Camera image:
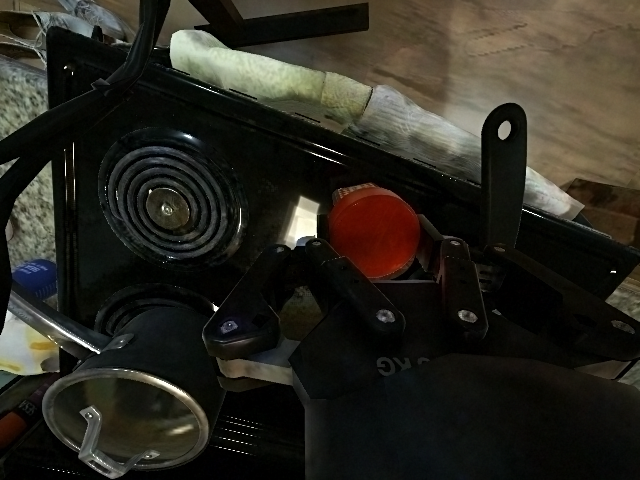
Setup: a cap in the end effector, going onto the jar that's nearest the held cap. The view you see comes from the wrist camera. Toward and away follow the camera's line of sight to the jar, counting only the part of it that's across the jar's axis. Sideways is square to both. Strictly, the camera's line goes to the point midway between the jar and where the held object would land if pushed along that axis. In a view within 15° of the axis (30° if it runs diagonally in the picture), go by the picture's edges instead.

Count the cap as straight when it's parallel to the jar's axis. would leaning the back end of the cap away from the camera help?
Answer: no
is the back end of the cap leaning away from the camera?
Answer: yes
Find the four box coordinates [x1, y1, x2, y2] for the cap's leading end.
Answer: [326, 186, 409, 262]
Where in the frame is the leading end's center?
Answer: (367, 227)
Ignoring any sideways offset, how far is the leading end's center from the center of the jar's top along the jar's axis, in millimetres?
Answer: 8.2 mm
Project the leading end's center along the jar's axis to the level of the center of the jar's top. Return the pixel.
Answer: (365, 223)
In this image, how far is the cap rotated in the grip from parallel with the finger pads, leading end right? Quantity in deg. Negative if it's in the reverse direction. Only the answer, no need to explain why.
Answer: -3
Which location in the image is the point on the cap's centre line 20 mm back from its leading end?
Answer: (375, 239)
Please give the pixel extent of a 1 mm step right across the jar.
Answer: 1.4
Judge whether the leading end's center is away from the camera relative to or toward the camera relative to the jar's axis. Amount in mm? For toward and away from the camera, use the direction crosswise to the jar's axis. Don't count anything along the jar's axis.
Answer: toward, 25.8 mm
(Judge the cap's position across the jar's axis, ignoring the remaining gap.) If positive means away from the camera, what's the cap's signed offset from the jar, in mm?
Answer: -25.8 mm
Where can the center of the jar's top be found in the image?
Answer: (382, 251)
